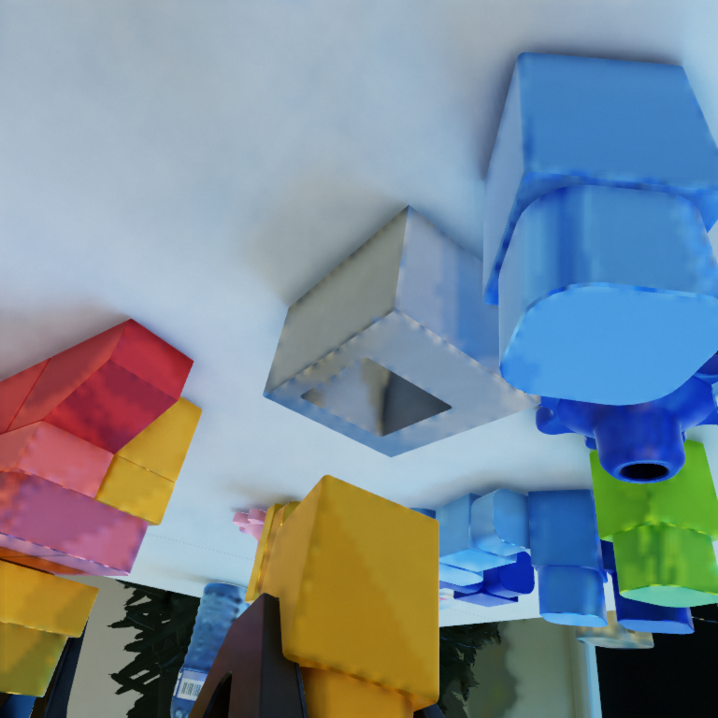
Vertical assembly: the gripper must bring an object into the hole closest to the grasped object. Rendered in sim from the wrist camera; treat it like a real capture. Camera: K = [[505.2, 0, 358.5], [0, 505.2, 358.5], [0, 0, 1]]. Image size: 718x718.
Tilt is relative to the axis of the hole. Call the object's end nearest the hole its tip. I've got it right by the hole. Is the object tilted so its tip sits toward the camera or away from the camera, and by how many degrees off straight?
Tip away from the camera, 15°
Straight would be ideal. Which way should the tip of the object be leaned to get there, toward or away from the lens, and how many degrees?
Toward the lens, 15°
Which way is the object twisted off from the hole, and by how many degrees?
Counterclockwise, 12°
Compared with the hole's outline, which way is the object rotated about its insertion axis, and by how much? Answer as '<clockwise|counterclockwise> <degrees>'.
counterclockwise 12
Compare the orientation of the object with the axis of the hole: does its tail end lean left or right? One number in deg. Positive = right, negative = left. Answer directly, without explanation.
1
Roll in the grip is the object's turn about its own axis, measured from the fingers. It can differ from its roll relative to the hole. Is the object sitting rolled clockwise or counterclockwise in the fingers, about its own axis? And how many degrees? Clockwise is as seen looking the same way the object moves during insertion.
10° counterclockwise
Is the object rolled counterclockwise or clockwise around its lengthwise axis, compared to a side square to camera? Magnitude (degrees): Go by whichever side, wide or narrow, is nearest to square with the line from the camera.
23° clockwise
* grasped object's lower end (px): (354,525)
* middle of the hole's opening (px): (374,401)
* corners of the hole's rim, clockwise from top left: (298,396), (365,356), (454,407), (380,437)
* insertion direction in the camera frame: [0.15, -0.82, 0.56]
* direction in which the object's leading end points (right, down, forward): [0.12, -0.65, 0.75]
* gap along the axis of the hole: 35 mm
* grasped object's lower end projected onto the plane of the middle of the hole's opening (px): (373,405)
